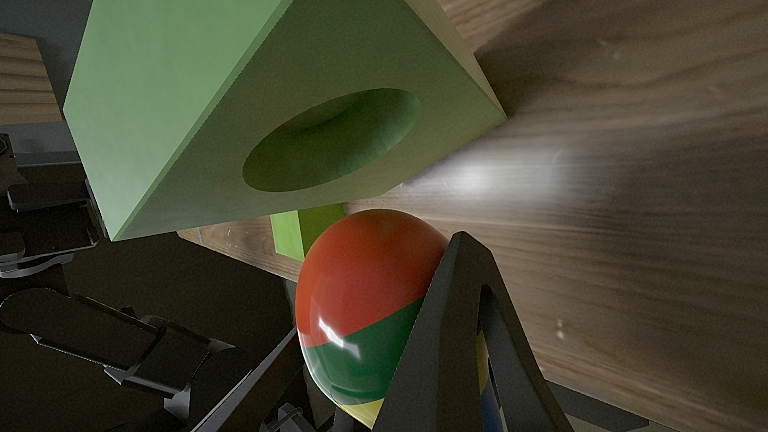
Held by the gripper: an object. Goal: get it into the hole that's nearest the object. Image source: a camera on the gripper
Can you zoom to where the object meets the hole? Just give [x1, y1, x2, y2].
[50, 12, 470, 432]
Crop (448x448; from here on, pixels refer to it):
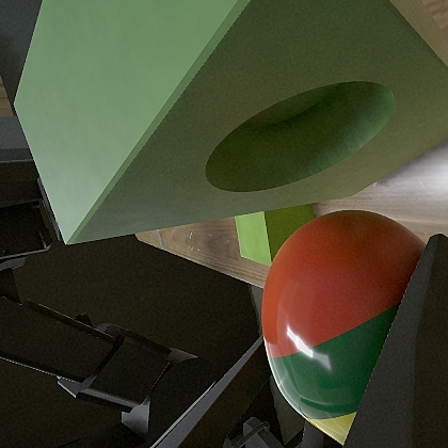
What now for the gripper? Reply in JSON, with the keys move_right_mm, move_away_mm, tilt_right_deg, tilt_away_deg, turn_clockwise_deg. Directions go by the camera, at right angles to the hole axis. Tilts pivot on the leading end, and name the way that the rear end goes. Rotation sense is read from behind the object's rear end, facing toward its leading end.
{"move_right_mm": 7.0, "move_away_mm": -2.2, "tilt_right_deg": -1, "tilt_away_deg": 0, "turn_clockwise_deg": 0}
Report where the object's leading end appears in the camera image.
(316, 219)
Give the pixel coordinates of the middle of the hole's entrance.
(307, 147)
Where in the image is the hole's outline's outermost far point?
(316, 173)
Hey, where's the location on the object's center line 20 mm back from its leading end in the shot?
(343, 275)
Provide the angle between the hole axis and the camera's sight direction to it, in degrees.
69
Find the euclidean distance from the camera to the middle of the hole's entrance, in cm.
10.2 cm
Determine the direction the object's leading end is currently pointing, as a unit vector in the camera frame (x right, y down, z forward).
[-0.44, -0.89, 0.09]
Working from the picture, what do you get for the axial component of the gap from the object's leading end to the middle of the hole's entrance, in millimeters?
22.2
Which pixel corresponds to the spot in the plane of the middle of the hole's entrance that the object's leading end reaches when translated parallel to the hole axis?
(288, 158)
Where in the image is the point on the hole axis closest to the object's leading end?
(335, 209)
